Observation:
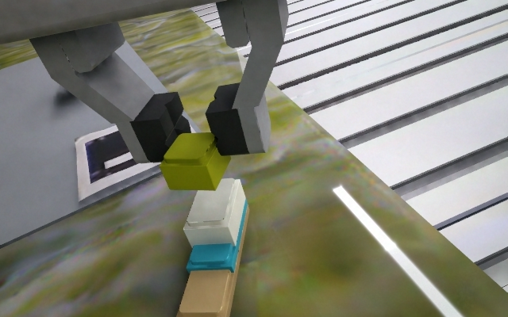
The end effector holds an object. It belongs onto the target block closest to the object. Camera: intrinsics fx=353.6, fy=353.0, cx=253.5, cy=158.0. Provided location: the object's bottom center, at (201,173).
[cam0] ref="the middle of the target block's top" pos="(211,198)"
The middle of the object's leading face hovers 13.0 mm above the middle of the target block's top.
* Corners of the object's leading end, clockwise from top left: (189,159), (231,158), (215,191), (169,190)
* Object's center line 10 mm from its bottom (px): (192,148)
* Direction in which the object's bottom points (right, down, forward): [0.21, 0.79, 0.57]
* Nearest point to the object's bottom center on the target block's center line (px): (200,169)
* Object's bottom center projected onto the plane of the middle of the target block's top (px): (212,203)
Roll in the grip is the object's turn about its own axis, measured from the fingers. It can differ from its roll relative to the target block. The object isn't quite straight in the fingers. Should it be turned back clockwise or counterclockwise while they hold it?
It should be turned back counterclockwise, 7 degrees.
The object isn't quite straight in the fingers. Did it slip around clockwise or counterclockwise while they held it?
It slipped around clockwise, 7 degrees.
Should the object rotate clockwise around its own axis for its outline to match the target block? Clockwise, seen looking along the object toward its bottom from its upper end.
No
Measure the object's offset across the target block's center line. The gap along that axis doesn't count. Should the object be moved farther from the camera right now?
Yes
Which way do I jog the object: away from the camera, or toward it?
away
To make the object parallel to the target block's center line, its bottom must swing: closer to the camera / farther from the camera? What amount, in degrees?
Closer, 1°
